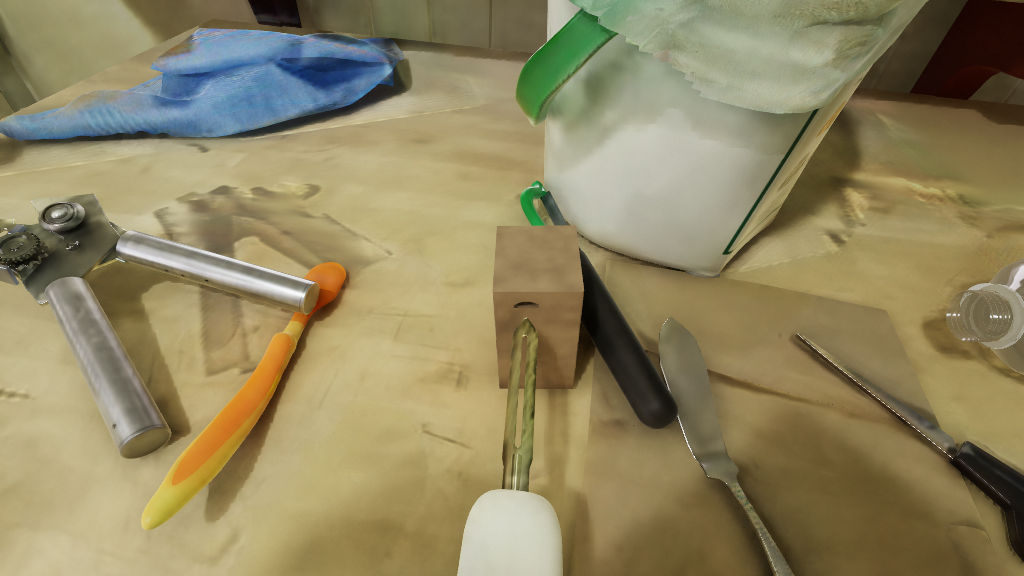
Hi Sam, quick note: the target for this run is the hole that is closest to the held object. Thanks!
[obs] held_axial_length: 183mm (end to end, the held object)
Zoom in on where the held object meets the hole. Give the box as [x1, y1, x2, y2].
[470, 250, 590, 370]
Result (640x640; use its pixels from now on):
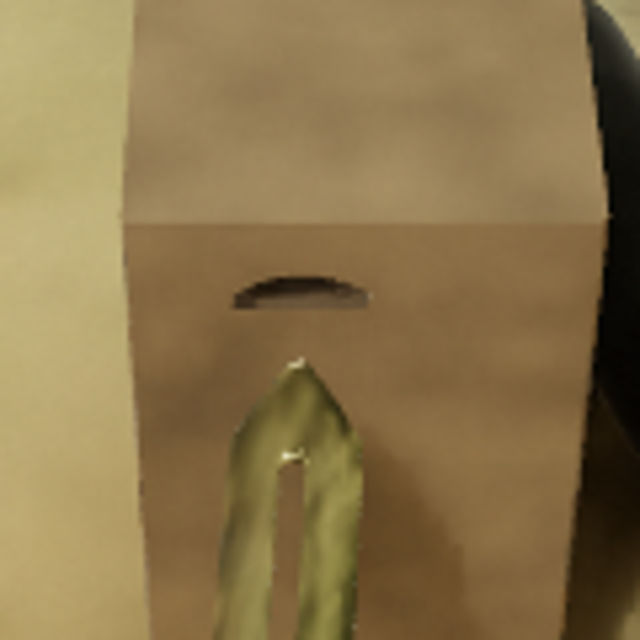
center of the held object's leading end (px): (300, 363)
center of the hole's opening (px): (300, 293)
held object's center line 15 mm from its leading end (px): (288, 528)
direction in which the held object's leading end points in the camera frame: [0.08, -0.74, 0.67]
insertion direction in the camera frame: [0.02, -0.69, 0.72]
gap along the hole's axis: 10 mm
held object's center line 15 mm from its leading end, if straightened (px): (300, 519)
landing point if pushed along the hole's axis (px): (300, 272)

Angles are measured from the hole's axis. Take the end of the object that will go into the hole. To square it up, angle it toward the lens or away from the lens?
Away from the lens

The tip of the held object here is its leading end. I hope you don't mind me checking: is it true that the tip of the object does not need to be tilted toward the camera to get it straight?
Yes

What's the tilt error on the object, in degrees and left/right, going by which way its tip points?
3° right

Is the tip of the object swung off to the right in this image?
Yes.

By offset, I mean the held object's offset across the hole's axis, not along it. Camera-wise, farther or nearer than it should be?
Nearer
